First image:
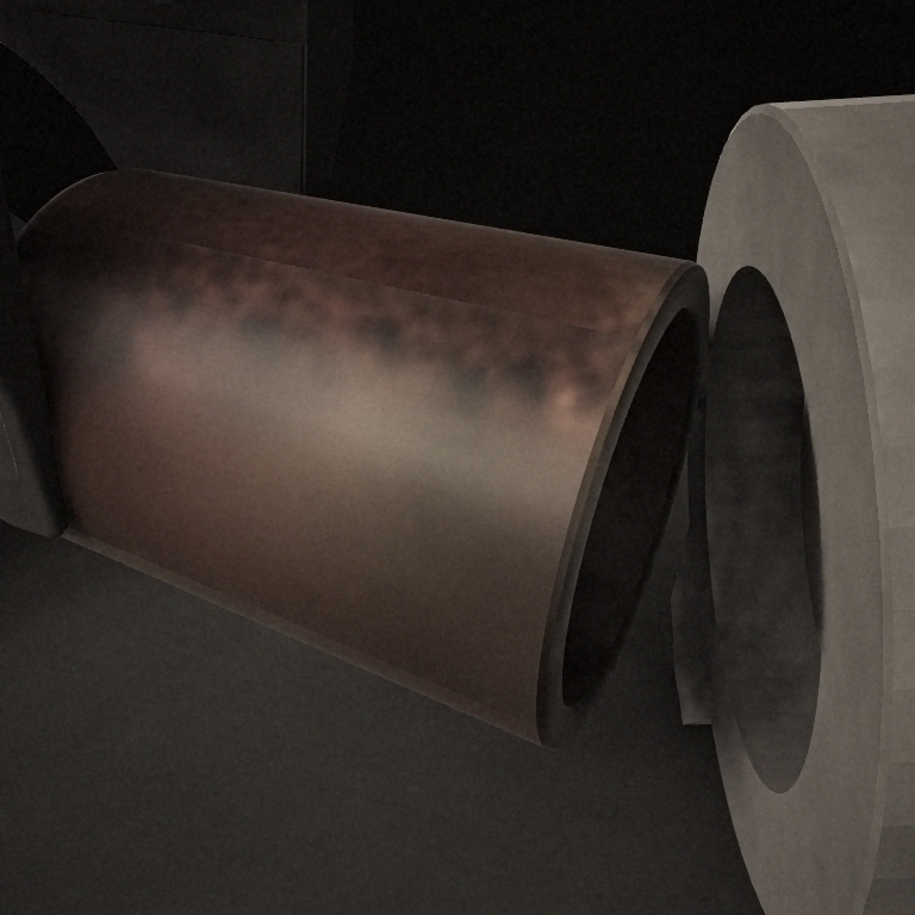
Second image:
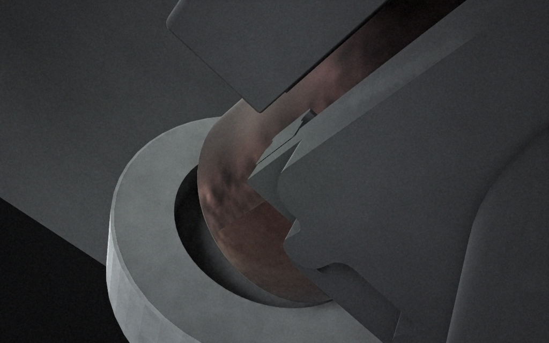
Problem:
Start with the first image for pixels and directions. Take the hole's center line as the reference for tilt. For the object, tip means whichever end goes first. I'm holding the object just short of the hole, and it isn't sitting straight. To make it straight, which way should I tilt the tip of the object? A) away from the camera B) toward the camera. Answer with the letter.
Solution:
A
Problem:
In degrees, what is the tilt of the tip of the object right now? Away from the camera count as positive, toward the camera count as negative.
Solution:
-16°
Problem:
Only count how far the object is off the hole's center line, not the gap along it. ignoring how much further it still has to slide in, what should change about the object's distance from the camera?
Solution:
make it closer
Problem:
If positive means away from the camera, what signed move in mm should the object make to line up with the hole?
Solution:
-2 mm
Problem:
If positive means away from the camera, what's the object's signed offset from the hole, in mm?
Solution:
+2 mm
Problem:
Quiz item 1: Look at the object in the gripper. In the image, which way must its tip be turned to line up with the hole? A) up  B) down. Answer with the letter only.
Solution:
A
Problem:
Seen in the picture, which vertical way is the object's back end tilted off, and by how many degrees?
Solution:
Up, 19°
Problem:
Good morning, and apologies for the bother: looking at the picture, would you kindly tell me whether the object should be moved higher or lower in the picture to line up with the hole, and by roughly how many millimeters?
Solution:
Lower, by 3 mm
